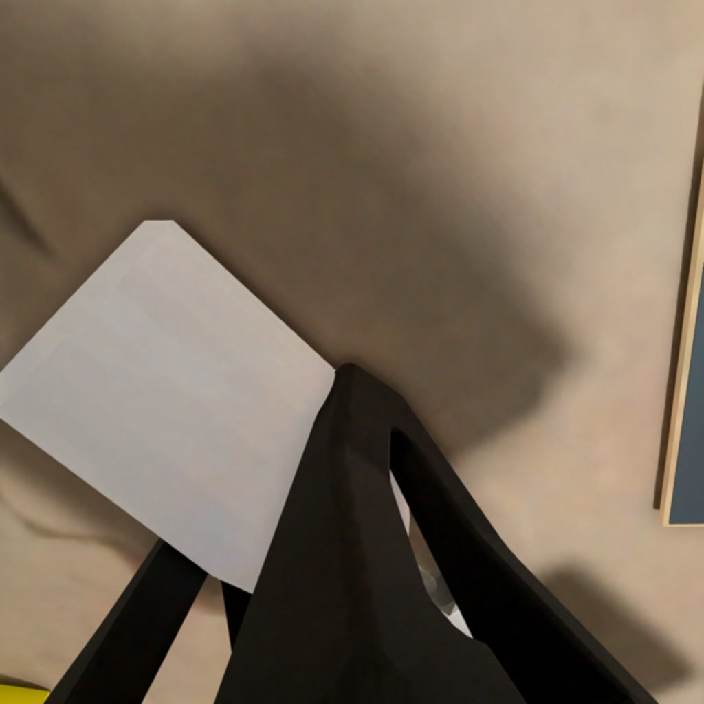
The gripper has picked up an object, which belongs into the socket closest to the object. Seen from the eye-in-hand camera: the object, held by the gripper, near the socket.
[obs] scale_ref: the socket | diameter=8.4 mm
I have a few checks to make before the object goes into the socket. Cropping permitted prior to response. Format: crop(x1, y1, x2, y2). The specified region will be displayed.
crop(380, 530, 510, 660)
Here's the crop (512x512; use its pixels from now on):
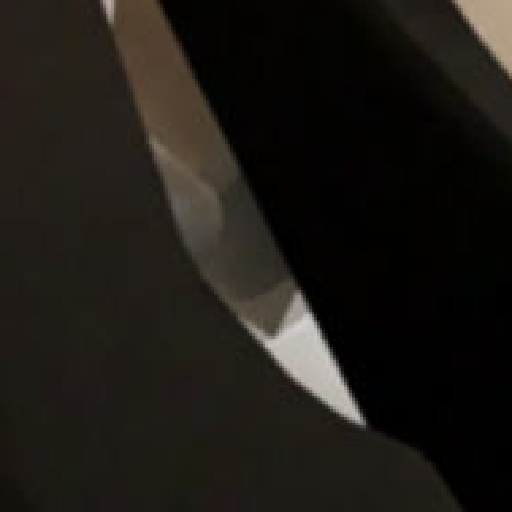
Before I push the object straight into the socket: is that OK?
No. Shift the object 4.0 mm toward the top of the picture and 4.3 mm toward the viewer. Then slide it straight in.
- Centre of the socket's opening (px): (266, 221)
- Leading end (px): (165, 248)
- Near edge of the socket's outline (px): (309, 256)
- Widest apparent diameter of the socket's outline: 183 px
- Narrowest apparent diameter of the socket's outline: 107 px
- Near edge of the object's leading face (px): (198, 277)
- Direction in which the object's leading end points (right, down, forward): [0.69, 0.65, 0.30]
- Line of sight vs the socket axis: 55°
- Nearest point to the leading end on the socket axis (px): (258, 214)
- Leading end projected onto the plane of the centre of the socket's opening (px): (173, 254)
